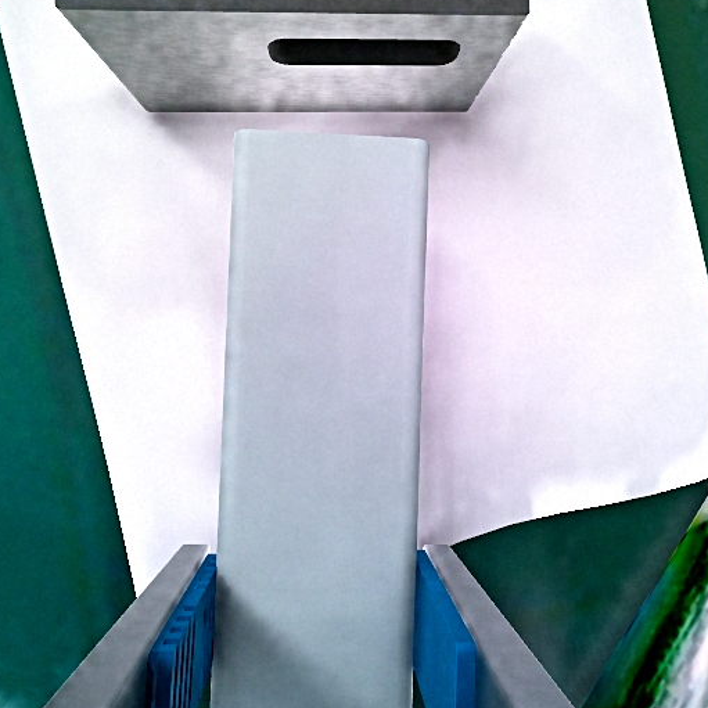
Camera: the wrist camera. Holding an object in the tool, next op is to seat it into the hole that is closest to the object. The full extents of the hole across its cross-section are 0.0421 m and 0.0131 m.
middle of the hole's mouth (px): (365, 52)
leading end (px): (333, 142)
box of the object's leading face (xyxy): [230, 128, 432, 154]
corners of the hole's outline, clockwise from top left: (265, 38), (464, 39), (452, 66), (271, 65)
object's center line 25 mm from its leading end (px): (328, 258)
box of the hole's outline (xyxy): [265, 38, 464, 66]
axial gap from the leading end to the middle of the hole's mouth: 21.0 mm
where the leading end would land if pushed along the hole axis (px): (330, 45)
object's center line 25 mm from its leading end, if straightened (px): (336, 258)

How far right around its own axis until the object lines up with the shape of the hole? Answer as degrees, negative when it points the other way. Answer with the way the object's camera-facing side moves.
+1

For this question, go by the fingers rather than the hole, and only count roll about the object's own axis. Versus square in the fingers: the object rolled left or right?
left

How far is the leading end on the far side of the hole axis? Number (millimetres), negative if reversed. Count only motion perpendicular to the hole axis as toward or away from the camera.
-3.6

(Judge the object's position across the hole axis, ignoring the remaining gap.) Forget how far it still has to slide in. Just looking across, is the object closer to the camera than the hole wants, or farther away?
closer

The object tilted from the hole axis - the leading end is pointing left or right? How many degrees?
4° right

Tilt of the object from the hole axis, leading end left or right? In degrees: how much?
4° right
